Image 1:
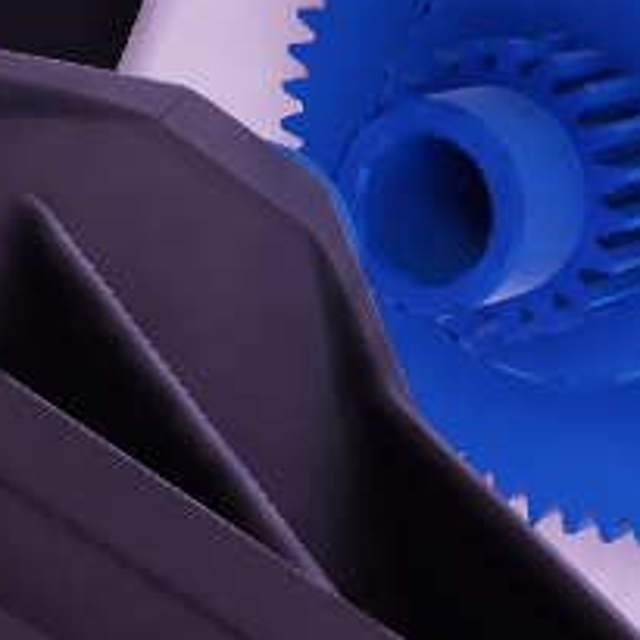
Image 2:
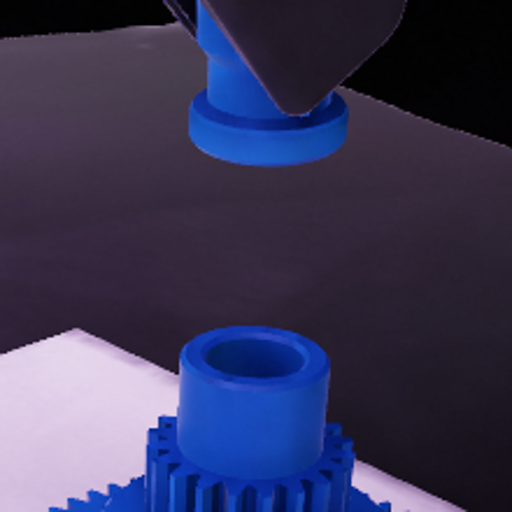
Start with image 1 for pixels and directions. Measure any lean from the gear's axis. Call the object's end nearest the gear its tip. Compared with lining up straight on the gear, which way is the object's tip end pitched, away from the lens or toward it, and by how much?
Away from the lens, 6°
